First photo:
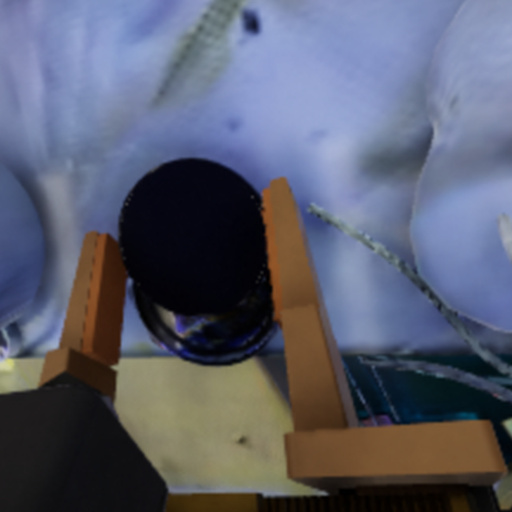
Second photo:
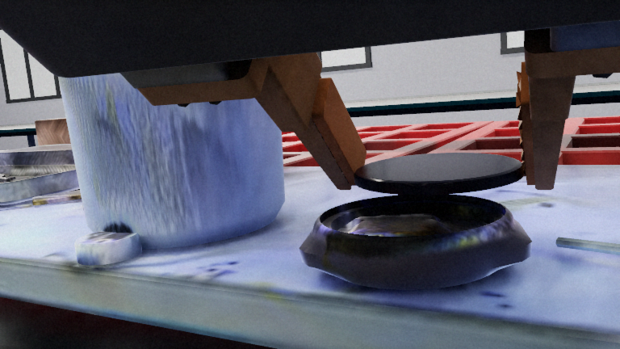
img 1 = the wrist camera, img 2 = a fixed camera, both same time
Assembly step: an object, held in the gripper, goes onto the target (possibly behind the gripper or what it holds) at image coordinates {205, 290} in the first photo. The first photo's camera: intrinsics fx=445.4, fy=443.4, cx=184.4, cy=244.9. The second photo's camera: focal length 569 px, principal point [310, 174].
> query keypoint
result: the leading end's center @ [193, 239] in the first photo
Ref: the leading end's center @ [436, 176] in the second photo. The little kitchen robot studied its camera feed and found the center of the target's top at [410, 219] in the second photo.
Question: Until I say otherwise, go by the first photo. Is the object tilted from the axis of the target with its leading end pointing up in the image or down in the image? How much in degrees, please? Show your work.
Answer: Leading end at [193, 239]
10 mm back along its center line: [181, 246]
If it were straight, that would be at [180, 245]
The difference has a component of 0.9 px down in the image
At about 3.82 px/mm, that's 0.9 / 3.82 = 0.2 mm
Its rear end leans asin(0.2 / 10) = 1° that way, so its leading end points up in the image
Answer: 1° up

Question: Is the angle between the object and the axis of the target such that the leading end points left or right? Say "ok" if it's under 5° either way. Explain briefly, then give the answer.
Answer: Leading end at [193, 239]
10 mm back along its center line: [181, 246]
If it were straight, that would be at [180, 245]
The difference has a component of 0.5 px right
At about 3.68 px/mm, that's 0.5 / 3.68 = 0.1 mm
Its rear end leans asin(0.1 / 10) = 1° that way, so its leading end points left
Answer: ok

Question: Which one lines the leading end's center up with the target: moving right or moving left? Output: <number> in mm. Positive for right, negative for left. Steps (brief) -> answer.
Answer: Leading end at [193, 239], target at [205, 290]
Gap along the axis ≈ 8.1 mm
Pushed straight on, it lands at [202, 234]
Its miss has a component of 3.2 px left
Scale that way ≈ 3.23 px/mm
Offset = 3.2 / 3.23 = 1.0 mm
Answer: 1.0

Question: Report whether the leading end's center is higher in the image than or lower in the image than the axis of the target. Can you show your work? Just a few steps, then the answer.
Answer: Leading end at [193, 239], target at [205, 290]
Gap along the axis ≈ 8.1 mm
Pushed straight on, it lands at [202, 234]
Its miss has a component of 55.2 px up in the image
Scale that way ≈ 3.28 px/mm
Offset = 55.2 / 3.28 = 16.8 mm
Answer: higher
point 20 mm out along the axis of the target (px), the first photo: [181, 310]
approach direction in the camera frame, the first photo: [0.34, -0.18, 0.92]
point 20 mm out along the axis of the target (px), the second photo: [405, 140]
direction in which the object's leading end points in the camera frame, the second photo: [0.09, 0.98, 0.18]
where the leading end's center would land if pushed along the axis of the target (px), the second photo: [437, 205]

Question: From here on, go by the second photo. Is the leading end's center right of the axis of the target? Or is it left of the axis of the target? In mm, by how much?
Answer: 7.2 mm right
